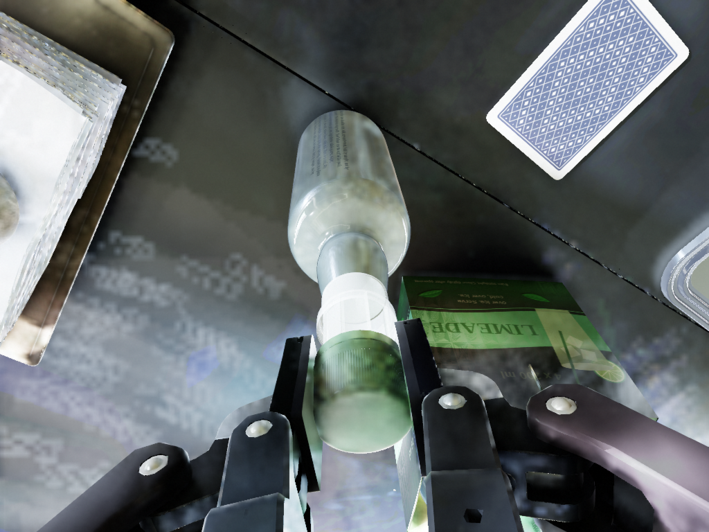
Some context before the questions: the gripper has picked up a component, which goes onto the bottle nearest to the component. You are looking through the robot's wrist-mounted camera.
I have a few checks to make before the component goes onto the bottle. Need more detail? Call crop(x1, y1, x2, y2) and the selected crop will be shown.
crop(280, 290, 420, 430)
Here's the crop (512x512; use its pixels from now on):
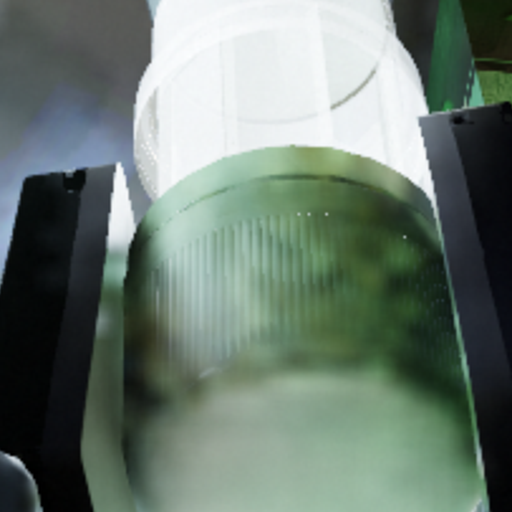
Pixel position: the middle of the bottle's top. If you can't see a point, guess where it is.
(290, 239)
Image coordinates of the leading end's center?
(290, 269)
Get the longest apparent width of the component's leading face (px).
329 px
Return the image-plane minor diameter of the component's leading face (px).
240 px
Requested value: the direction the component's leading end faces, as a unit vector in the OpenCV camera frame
[-0.04, -0.54, 0.84]
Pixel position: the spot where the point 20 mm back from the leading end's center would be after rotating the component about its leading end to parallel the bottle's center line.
(308, 488)
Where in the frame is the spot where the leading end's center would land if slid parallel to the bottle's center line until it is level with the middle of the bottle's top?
(289, 255)
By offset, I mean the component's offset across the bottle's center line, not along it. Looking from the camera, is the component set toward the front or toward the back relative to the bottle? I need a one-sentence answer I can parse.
It is set toward the back.
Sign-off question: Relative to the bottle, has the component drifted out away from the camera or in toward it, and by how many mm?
Out away from the camera, 2 mm
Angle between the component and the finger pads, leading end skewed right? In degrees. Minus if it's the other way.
1
